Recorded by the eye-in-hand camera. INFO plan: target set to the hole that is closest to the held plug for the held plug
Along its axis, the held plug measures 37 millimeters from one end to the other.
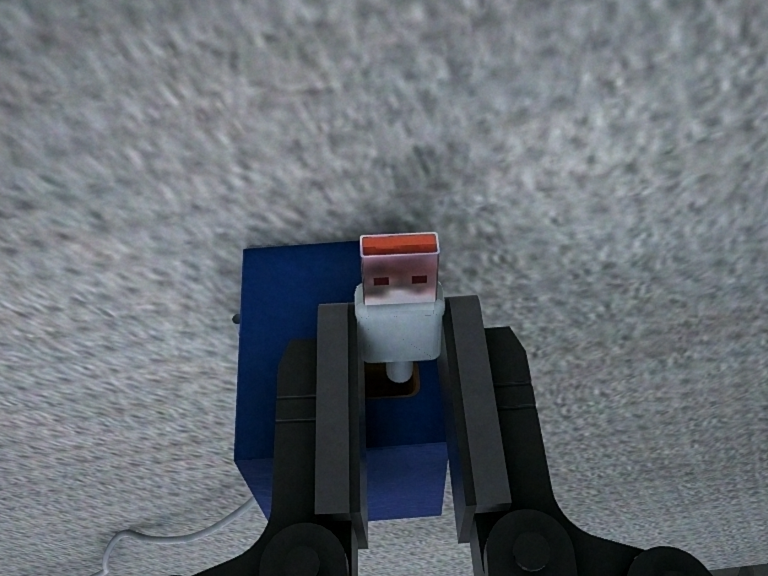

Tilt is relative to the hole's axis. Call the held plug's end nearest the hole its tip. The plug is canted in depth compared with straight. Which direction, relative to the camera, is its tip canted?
Toward the camera
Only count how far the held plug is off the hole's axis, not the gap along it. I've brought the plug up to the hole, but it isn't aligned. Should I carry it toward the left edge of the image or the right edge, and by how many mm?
The left edge, 4.8 mm
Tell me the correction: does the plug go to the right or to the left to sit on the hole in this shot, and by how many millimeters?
To the left, 4.8 millimeters
